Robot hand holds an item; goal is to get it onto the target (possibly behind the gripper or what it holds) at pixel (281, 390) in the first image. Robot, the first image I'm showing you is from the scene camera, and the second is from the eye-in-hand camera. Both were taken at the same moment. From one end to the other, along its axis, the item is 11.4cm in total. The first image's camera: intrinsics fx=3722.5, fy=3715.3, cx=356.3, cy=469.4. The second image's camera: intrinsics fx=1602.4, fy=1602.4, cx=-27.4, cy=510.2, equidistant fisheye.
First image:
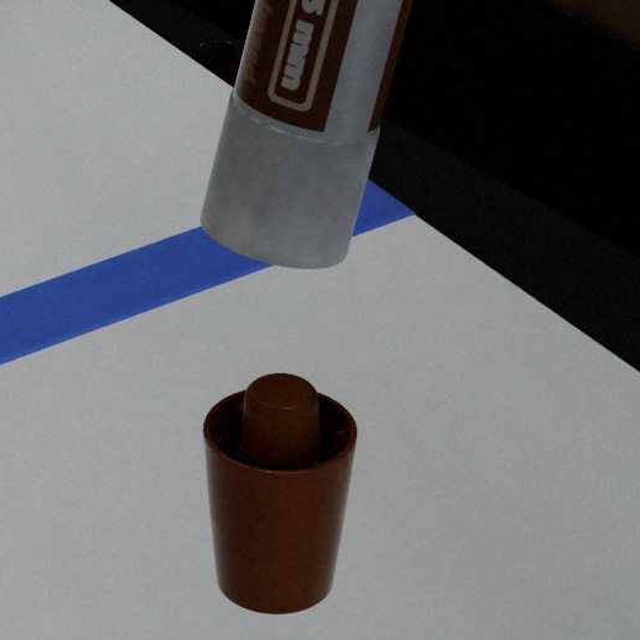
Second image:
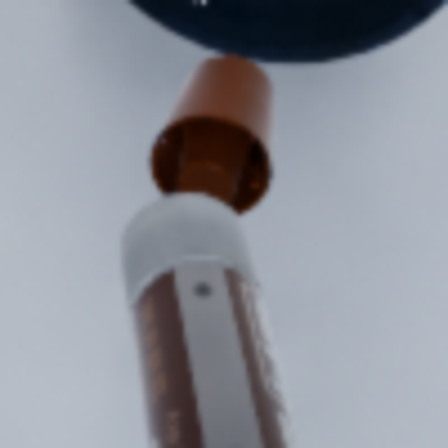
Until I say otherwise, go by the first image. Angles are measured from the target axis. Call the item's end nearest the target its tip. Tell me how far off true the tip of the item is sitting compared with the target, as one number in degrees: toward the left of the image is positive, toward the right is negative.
12°
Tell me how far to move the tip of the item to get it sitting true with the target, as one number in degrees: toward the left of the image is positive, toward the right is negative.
-12°
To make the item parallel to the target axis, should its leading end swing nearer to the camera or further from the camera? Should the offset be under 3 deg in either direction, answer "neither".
Further
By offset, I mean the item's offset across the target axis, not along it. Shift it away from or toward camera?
Toward
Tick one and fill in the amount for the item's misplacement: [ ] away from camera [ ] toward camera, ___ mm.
Away from camera, 2.6 mm
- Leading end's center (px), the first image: [273, 237]
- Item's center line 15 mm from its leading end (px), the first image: [303, 120]
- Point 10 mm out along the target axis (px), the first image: [283, 320]
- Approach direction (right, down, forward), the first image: [-0.04, 0.81, 0.58]
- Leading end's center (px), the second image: [184, 247]
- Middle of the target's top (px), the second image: [205, 188]
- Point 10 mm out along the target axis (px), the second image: [194, 225]
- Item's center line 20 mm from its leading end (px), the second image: [200, 332]
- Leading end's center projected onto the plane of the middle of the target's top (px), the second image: [205, 170]
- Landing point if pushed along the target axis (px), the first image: [269, 377]
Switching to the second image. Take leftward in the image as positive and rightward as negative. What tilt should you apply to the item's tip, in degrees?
-15°
